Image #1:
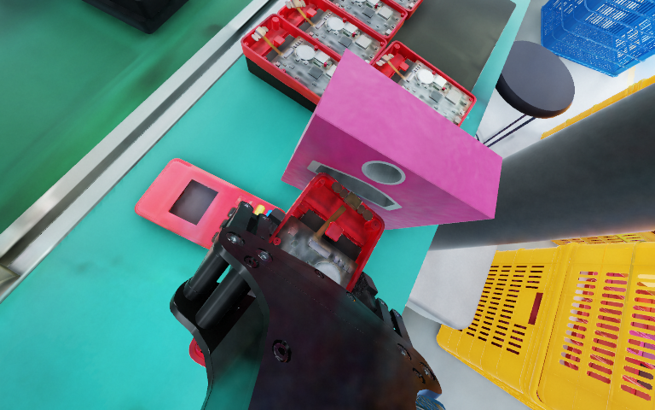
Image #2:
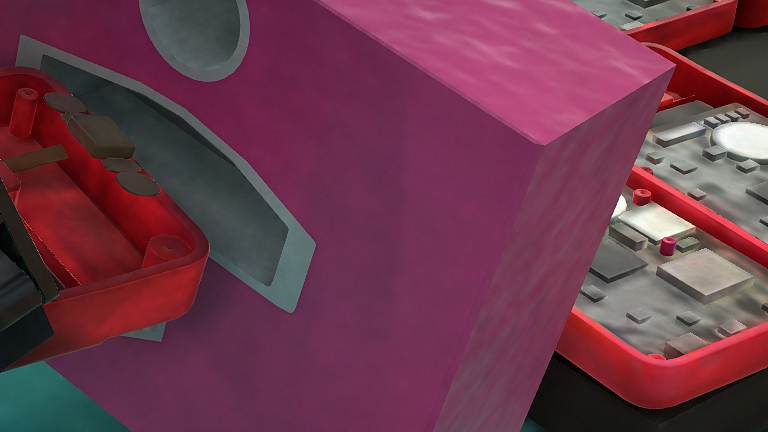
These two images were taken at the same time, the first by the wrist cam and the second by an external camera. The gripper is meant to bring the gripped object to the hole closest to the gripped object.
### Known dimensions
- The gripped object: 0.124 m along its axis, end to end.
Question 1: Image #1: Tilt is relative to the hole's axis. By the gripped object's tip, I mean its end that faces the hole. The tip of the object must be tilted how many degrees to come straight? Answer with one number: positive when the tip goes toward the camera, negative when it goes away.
+6.7°

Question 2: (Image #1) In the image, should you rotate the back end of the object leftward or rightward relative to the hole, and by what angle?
Rightward, 11.4°

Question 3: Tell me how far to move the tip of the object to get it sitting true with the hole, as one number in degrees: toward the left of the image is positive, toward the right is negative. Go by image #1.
11.4°
